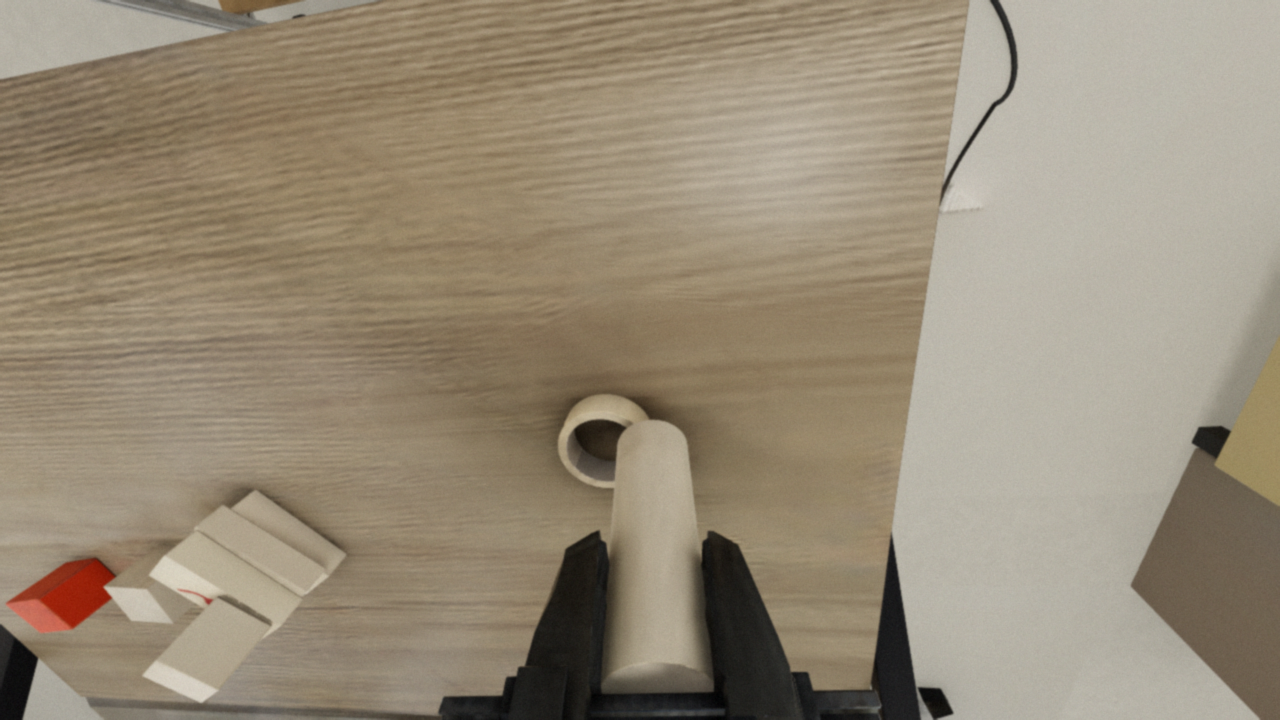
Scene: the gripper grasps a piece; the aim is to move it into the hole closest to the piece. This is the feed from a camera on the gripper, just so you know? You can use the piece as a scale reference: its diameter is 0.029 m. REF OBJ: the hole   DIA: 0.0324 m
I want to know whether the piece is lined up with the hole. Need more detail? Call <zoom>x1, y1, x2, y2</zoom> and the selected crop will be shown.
<zoom>450, 260, 900, 710</zoom>
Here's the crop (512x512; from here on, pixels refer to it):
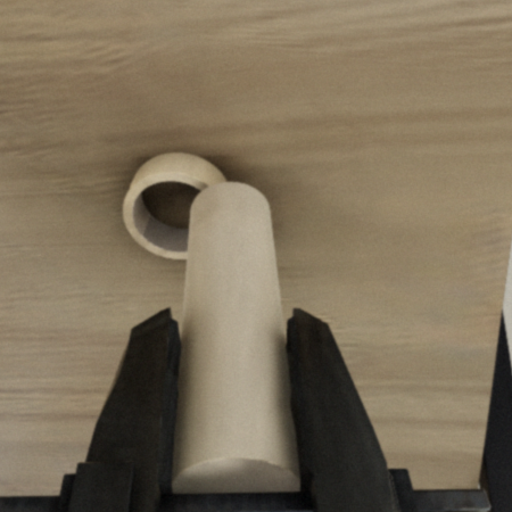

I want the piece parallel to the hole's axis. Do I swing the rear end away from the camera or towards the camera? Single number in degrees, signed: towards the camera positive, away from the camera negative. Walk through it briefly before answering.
Leading end at [230, 212]
50 mm back along its center line: [232, 332]
If it were straight, that would be at [215, 321]
The difference has a component of 7.8 px away from the camera
At about 2.56 px/mm, that's 7.8 / 2.56 = 3.0 mm
Its rear end leans asin(3.0 / 50) = 3° that way, so its leading end points towards the camera
Final answer: +3

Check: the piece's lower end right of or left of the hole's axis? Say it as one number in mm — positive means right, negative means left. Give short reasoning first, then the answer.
Leading end at [230, 212], hole at [174, 218]
Gap along the axis ≈ 2.5 mm
Pushed straight in, it lands at [230, 208]
Its miss has a component of 52.6 px right
Scale that way ≈ 2.67 px/mm
Offset = 52.6 / 2.67 = 19.7 mm
Final answer: +19.7

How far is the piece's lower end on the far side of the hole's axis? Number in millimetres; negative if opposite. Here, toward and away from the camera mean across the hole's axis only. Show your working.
Leading end at [230, 212], hole at [174, 218]
Gap along the axis ≈ 2.5 mm
Pushed straight in, it lands at [230, 208]
Its miss has a component of 21.0 px towards the camera
Scale that way ≈ 2.16 px/mm
Offset = 21.0 / 2.16 = 9.7 mm
Final answer: -9.7

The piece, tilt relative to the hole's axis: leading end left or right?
left

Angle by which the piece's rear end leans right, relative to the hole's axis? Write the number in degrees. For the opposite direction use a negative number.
+6

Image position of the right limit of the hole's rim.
[217, 227]

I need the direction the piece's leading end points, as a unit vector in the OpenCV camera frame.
[0.01, -0.51, 0.86]

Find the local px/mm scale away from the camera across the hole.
2.1

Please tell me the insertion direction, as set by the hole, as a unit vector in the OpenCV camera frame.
[0.11, -0.43, 0.89]

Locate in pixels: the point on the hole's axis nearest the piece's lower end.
[173, 222]
